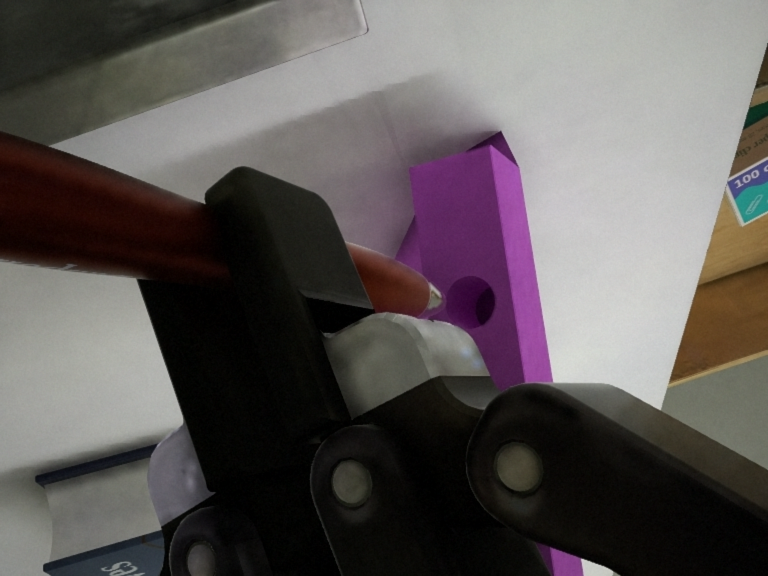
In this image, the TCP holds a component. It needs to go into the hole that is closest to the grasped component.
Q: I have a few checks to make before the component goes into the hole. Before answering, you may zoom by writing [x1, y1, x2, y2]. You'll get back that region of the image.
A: [300, 190, 560, 450]
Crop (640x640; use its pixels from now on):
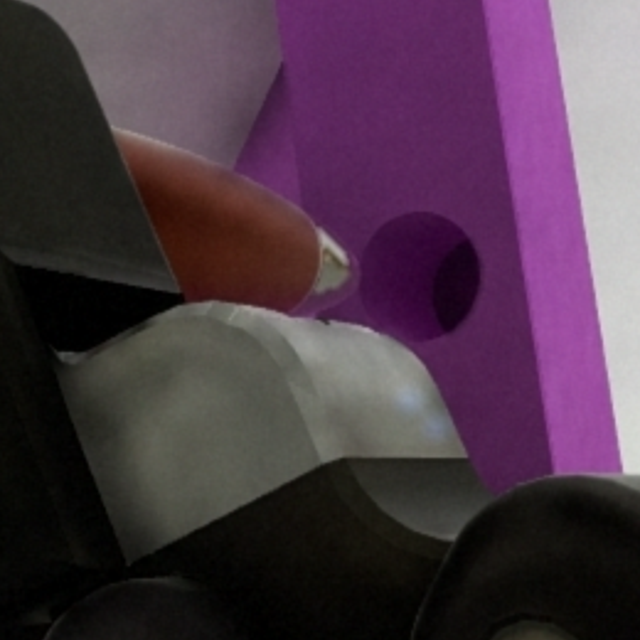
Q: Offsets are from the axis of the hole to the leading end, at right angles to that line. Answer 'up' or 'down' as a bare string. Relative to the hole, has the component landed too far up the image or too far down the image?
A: down
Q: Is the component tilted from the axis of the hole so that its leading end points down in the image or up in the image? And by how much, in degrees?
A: Down, 1 deg
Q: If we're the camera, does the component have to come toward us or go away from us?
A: away from us
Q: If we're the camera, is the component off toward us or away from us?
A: toward us
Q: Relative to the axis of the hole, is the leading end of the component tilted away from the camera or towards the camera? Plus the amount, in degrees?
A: Towards, 1 deg
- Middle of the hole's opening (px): (417, 276)
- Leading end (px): (343, 276)
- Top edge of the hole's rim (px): (432, 212)
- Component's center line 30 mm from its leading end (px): (185, 237)
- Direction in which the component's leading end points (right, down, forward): [0.47, 0.12, 0.88]
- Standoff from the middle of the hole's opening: 32.1 mm
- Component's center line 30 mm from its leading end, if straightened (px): (189, 242)
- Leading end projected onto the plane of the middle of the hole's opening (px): (462, 302)
